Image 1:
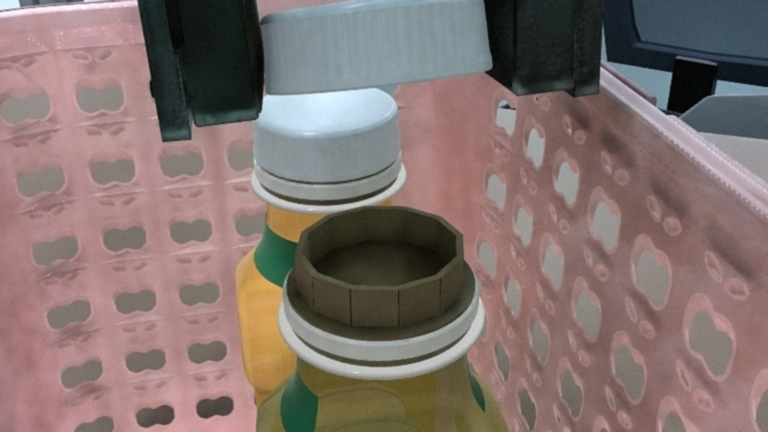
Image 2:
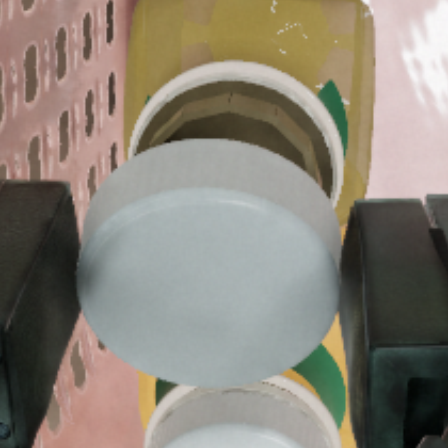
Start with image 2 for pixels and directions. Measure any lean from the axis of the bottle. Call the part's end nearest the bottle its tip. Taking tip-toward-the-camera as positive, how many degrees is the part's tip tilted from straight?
17 degrees
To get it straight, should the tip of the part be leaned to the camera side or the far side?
Lean it 17° to the far side.
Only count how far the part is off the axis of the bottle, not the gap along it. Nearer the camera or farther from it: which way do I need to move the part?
Farther from it.
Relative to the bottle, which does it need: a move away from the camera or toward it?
away
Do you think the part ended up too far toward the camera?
Yes
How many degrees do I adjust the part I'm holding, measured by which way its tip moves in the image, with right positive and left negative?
7°
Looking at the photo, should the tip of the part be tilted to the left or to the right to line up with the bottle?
To the right.
